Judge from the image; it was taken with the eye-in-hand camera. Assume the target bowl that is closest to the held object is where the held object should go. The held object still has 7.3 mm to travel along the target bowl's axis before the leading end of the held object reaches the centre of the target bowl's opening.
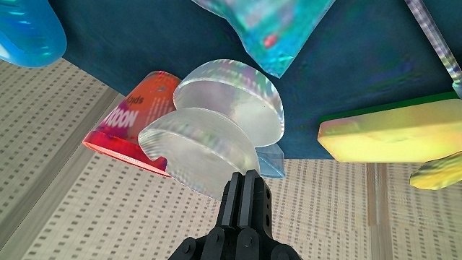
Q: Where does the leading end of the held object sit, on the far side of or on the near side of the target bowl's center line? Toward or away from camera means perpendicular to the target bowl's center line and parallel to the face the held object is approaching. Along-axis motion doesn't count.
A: far side
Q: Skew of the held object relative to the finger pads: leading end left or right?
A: right
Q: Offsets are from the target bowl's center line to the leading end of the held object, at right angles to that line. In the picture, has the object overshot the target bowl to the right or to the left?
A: It has overshot to the left.
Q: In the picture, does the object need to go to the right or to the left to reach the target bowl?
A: It needs to go to the right.
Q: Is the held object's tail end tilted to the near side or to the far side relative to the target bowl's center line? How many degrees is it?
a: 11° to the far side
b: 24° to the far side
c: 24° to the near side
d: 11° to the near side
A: d
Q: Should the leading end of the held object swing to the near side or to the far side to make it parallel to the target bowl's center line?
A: near side
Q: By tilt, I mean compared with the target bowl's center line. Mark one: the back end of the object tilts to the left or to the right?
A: left
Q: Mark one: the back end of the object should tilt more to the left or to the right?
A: right
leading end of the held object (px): [220, 130]
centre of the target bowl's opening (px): [226, 121]
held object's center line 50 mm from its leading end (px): [197, 168]
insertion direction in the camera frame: [0.31, -0.86, 0.41]
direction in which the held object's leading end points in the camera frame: [0.40, -0.71, 0.58]
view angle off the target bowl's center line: 63°
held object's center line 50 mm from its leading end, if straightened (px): [204, 173]
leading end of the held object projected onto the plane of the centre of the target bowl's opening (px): [223, 124]
